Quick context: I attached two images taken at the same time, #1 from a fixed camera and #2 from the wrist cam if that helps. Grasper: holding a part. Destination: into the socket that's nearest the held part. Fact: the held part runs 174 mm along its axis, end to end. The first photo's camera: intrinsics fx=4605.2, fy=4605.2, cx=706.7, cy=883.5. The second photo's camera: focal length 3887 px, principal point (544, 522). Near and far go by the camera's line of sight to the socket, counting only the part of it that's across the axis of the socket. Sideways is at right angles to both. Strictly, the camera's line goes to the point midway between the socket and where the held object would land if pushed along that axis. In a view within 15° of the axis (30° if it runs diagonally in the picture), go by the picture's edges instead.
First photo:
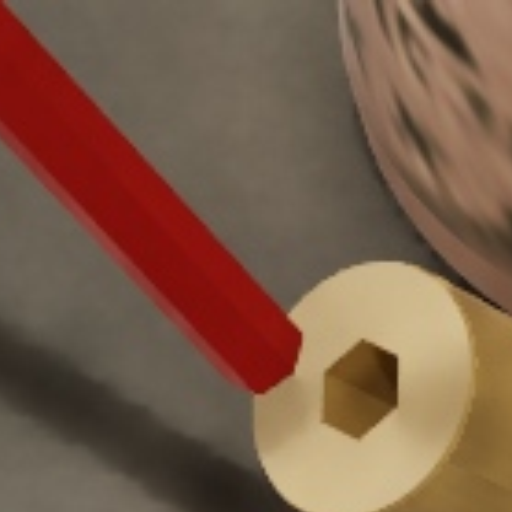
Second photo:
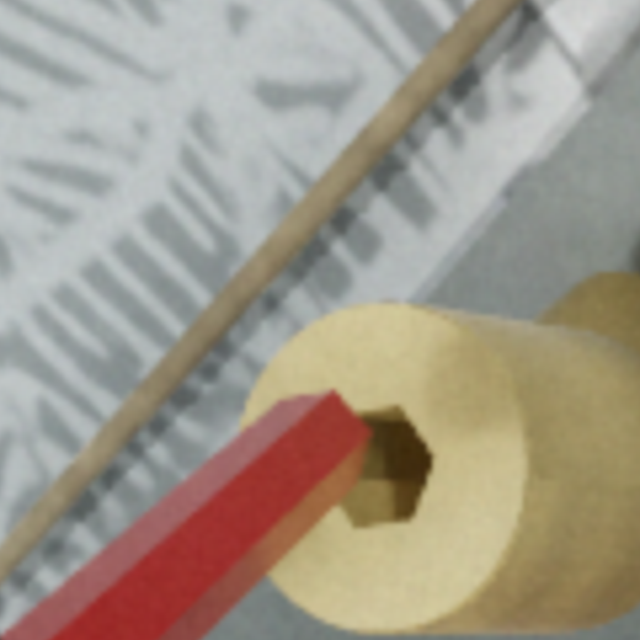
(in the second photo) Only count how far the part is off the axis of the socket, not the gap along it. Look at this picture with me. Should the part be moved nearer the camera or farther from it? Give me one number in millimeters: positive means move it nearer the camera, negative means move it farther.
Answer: -0.9 mm

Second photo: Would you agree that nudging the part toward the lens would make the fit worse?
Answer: Yes

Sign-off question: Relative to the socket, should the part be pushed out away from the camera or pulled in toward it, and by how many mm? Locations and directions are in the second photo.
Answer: Out away from the camera, 0.9 mm

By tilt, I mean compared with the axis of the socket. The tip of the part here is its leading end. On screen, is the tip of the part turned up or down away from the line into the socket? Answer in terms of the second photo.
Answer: up

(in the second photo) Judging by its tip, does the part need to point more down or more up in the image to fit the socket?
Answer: down

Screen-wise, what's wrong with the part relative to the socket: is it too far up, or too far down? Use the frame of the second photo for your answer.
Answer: It's too far up on the screen.

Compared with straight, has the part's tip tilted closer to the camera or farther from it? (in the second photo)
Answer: Farther from the camera.
